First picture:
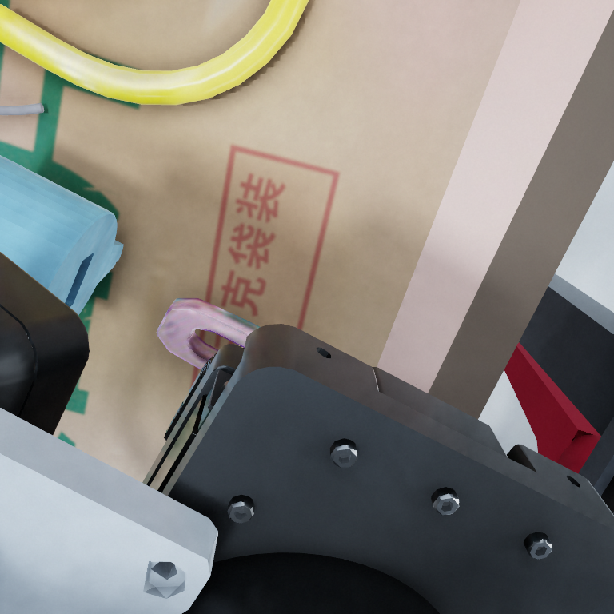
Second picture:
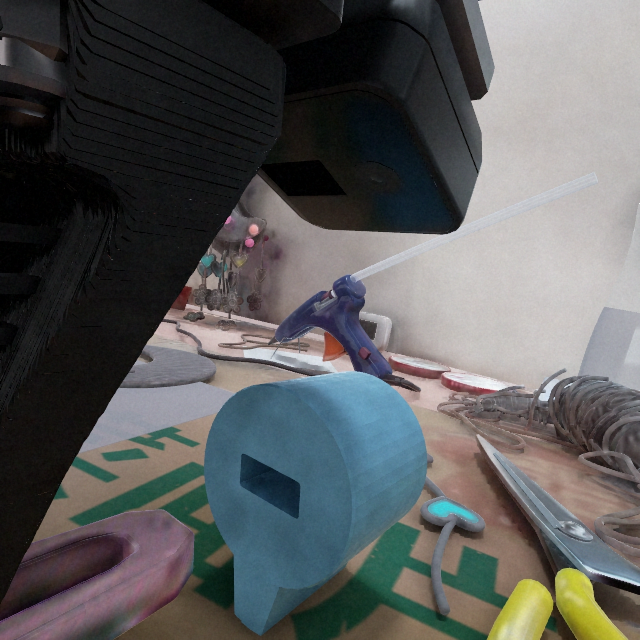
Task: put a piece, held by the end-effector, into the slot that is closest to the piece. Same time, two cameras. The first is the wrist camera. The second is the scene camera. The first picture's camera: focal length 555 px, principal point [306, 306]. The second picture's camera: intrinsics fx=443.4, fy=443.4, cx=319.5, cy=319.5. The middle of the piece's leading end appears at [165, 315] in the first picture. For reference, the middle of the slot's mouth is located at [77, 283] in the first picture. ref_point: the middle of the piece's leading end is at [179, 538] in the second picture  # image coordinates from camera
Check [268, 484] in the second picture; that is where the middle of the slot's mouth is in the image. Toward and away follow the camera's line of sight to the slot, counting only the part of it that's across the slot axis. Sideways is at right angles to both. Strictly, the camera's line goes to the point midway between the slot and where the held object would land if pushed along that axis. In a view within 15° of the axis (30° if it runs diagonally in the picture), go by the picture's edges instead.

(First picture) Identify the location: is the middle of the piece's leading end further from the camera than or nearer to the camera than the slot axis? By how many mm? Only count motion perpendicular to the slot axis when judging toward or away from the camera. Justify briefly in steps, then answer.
The first picture: leading end at [165, 315], slot at [77, 283]
The second picture: leading end at [179, 538], slot at [268, 484]
Let g be the gap along the axis, d the offset away from the first picture's camera, and s the offset downward in the first picture
s ≈ -3.3 mm
In the first picture it looks 27.0 mm out along the axis: 0.97 g + 0.24 d = 27.0
In the second picture it looks 18.7 mm out along the axis: 0.72 g + 0.63 d + 0.31 s = 18.7
Solving: g = 28.0 mm, d = -0.7 mm
Answer: 0.7 mm nearer
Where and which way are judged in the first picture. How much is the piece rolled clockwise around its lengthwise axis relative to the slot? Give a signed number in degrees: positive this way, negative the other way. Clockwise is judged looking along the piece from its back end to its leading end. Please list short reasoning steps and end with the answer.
Across its leading end, its midline runs from [157, 331] to [173, 299]
Matched to the slot, that would run from [157, 331] to [174, 299]
So it's rolled about 1° anticlockwise
Answer: -1
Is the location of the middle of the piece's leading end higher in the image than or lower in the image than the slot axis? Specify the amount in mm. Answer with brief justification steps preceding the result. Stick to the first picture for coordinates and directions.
Leading end at [165, 315], slot at [77, 283]
Gap along the axis ≈ 28.0 mm
Pushed straight in, it lands at [82, 274]
Its miss has a component of 10.8 px toward the top of the picture
Scale that way ≈ 3.3 px/mm
Offset = 10.8 / 3.3 = 3.3 mm
Answer: 3.3 mm higher
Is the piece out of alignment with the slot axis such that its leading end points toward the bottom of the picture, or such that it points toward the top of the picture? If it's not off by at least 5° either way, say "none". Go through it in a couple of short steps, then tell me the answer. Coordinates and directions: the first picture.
Leading end at [165, 315]
10 mm back along its center line: [194, 330]
If it were straight, that would be at [194, 329]
The difference has a component of 0.6 px toward the bottom of the picture
At about 3.2 px/mm, that's 0.6 / 3.2 = 0.2 mm
Its back end leans asin(0.2 / 10) = 1° that way, so its leading end points toward the top of the picture
Answer: none
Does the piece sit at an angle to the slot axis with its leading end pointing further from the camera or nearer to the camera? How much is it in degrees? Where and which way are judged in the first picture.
2° nearer
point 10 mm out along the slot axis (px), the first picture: [107, 298]
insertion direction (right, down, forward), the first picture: [-0.88, -0.45, -0.12]
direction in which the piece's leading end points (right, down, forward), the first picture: [-0.87, -0.47, -0.15]
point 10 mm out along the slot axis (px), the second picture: [238, 497]
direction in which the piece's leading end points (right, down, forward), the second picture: [0.61, -0.01, 0.79]
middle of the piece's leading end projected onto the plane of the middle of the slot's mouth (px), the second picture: [277, 493]
